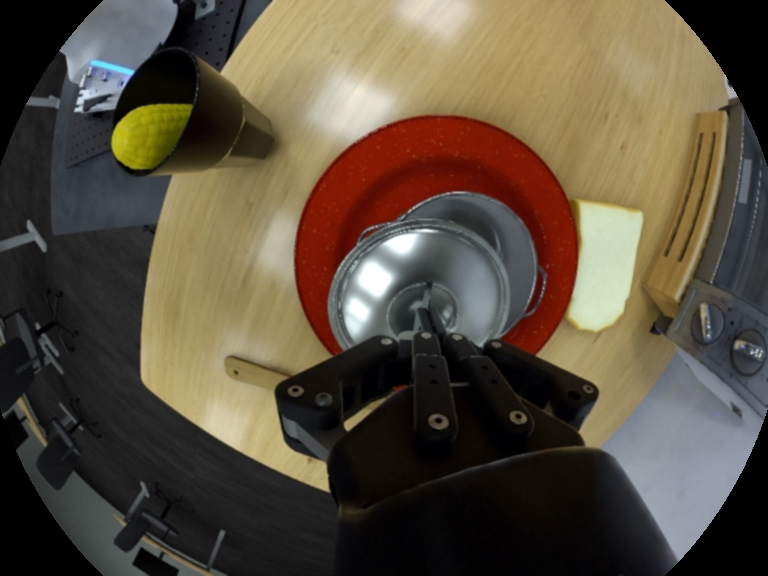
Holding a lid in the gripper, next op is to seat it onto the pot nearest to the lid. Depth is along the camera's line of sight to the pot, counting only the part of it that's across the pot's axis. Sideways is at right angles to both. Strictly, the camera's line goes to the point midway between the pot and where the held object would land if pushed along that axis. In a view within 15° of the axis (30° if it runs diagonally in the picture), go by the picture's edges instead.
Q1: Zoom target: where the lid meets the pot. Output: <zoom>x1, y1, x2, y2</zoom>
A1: <zoom>140, 30, 610, 500</zoom>
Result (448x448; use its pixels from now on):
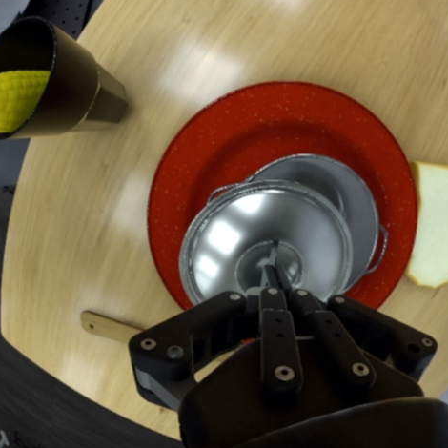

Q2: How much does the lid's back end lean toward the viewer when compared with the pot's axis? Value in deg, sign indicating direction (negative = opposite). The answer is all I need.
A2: -6

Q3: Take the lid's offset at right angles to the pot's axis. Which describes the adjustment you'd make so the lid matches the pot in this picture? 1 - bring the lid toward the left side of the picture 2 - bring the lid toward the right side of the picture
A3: 2

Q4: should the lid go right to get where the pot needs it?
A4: yes

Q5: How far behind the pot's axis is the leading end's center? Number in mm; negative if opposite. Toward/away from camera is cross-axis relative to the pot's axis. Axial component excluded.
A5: 0
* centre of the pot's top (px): (307, 238)
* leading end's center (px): (268, 266)
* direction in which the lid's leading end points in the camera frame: [-0.01, -0.41, 0.91]
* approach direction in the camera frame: [0.02, -0.32, 0.95]
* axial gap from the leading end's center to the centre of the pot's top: 11 mm
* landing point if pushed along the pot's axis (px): (266, 260)
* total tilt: 6°
